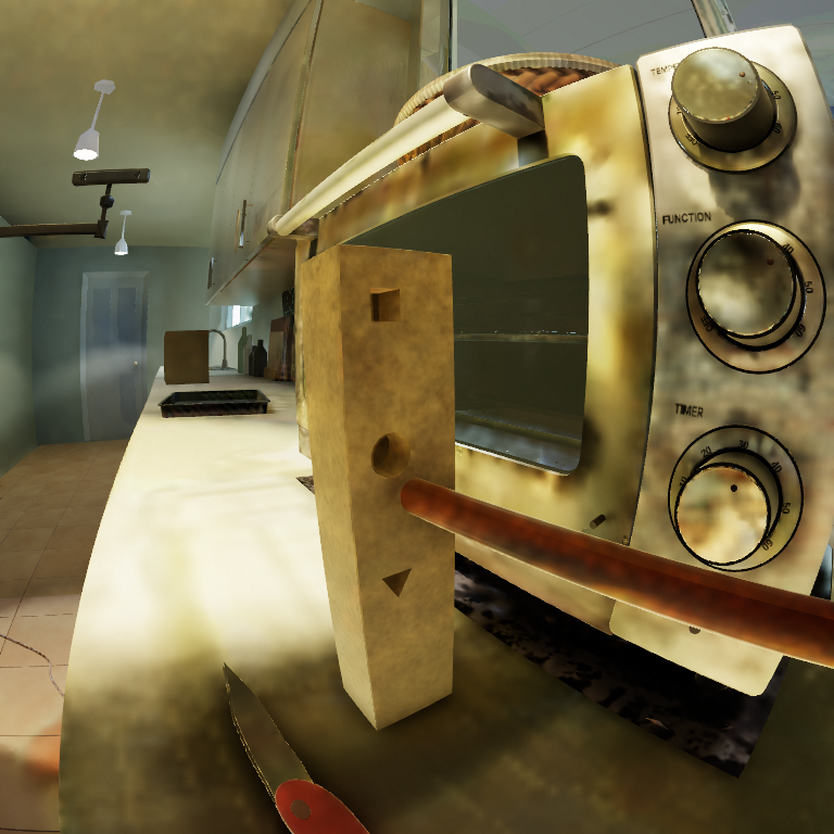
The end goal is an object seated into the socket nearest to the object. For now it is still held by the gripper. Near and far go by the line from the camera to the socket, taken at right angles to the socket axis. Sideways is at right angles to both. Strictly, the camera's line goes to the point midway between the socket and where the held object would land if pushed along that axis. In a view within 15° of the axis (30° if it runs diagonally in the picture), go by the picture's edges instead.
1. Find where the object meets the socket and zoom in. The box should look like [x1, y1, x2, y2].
[350, 390, 510, 550]
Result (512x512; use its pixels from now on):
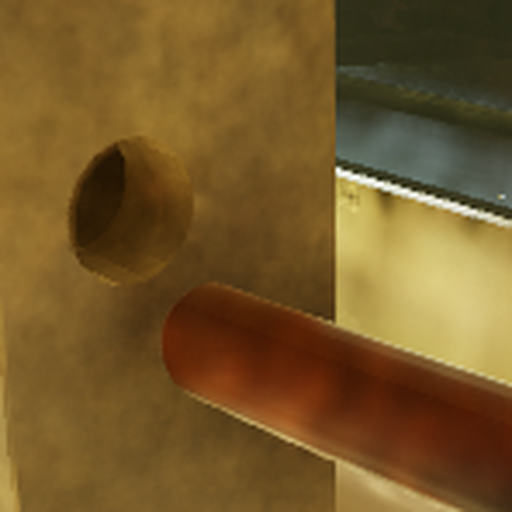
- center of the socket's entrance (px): [132, 212]
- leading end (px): [194, 332]
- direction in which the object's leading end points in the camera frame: [-0.61, -0.10, 0.78]
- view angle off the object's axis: 40°
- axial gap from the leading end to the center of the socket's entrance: 6.1 mm
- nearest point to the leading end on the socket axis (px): [172, 229]
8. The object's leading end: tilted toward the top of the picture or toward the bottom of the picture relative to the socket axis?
down
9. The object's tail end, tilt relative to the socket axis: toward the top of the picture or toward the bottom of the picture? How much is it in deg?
up, 4°
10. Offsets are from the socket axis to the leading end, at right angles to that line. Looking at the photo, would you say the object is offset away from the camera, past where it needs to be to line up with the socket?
Yes
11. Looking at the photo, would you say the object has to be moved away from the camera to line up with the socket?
No
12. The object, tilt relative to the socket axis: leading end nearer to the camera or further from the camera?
nearer
